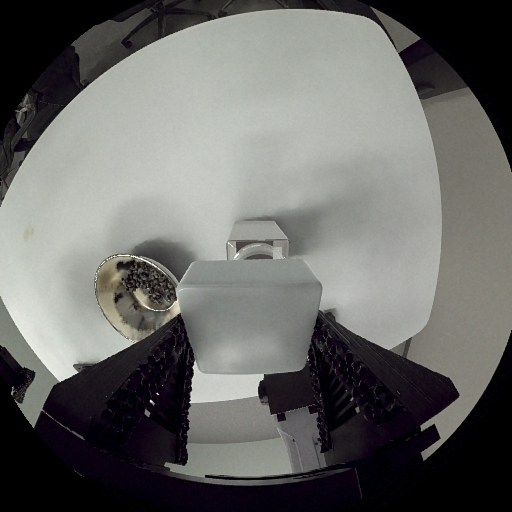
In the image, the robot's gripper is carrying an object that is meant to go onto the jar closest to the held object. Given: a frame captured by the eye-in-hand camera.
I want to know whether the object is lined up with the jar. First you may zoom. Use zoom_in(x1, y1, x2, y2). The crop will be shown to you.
zoom_in(110, 170, 350, 410)
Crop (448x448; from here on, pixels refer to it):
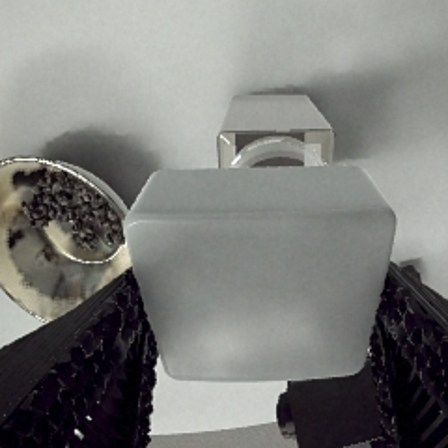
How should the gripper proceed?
Move the object 9 mm right and 13 mm away from the camera. Then slide it straight on.
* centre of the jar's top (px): (280, 204)
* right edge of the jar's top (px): (336, 199)
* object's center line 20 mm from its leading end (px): (262, 306)
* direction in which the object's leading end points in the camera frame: [-0.05, -0.37, 0.93]
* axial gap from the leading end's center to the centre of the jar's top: 59 mm
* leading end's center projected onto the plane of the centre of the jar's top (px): (258, 181)
